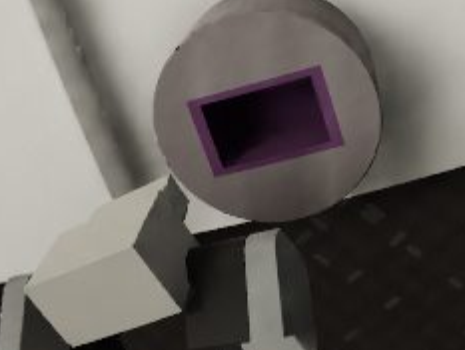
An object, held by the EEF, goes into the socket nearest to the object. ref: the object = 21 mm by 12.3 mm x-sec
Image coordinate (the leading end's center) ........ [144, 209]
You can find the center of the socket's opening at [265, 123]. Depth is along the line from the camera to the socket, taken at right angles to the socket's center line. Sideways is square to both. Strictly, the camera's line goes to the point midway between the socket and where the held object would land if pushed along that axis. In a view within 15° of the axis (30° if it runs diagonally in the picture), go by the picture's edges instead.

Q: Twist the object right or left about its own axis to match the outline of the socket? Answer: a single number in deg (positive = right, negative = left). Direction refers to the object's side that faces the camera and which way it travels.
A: 12.0
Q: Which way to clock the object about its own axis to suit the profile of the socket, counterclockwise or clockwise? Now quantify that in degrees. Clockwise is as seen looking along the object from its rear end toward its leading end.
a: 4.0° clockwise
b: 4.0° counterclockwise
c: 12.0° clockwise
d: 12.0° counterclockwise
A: c
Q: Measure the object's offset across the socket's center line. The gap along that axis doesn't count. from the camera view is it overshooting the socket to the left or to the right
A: to the left
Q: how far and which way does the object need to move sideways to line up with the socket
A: 15.2 mm right
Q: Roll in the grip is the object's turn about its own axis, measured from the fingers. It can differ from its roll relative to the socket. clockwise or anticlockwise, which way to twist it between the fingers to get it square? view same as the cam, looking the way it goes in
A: clockwise
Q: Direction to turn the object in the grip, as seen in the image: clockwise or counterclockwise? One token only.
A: clockwise
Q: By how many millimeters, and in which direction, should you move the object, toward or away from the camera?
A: 12.2 mm toward the camera
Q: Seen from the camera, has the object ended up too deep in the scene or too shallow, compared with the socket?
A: Too deep
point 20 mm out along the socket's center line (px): [254, 168]
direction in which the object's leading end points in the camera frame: [0.13, -0.28, 0.95]
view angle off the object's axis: 35.6°
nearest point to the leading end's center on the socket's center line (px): [249, 186]
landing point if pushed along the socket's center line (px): [177, 146]
